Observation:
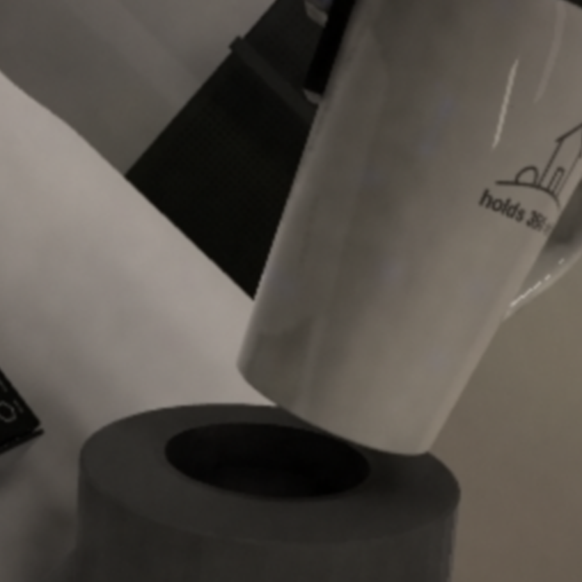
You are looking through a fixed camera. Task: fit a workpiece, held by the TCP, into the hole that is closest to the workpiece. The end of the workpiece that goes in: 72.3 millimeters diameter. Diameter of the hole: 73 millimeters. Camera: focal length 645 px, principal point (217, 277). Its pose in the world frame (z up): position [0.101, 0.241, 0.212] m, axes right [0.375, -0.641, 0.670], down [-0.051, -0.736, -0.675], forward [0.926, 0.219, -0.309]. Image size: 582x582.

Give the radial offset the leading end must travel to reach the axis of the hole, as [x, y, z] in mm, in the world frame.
[3.0, 16.3, -14.8]

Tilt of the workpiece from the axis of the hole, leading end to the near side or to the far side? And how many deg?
3 degrees to the far side

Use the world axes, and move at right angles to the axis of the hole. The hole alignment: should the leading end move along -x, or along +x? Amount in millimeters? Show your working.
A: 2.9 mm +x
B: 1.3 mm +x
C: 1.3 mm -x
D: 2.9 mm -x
Move right ≈ -20.7 mm, along [0.24, -0.72, 0.65]
Move to the far side ≈ 8.1 mm, along [0.97, 0.18, -0.16]
x: -20.7 × 0.24 + 8.1 × 0.97 = 2.9 mm
Answer: A

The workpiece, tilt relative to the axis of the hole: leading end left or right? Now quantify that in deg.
18 degrees left

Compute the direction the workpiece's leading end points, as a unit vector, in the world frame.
[-0.03, -0.41, -0.91]

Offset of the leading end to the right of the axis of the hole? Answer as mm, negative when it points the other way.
+20.7

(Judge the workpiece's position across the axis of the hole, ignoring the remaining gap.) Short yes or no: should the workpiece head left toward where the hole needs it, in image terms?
Yes

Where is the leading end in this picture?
(330, 398)

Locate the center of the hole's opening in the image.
(266, 454)

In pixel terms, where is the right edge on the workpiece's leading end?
(428, 439)

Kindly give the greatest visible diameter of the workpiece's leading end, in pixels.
215

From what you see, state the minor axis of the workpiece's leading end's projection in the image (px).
56

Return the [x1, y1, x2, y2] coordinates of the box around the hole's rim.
[164, 422, 369, 497]

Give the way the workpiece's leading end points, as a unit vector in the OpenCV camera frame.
[-0.36, 0.92, 0.16]

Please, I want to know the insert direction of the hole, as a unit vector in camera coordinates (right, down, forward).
[-0.06, 0.99, 0.08]

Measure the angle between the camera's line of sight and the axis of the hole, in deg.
70

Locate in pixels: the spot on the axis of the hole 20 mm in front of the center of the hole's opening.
(269, 399)

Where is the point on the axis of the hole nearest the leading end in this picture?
(270, 386)

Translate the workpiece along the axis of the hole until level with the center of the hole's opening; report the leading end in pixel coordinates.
(324, 469)
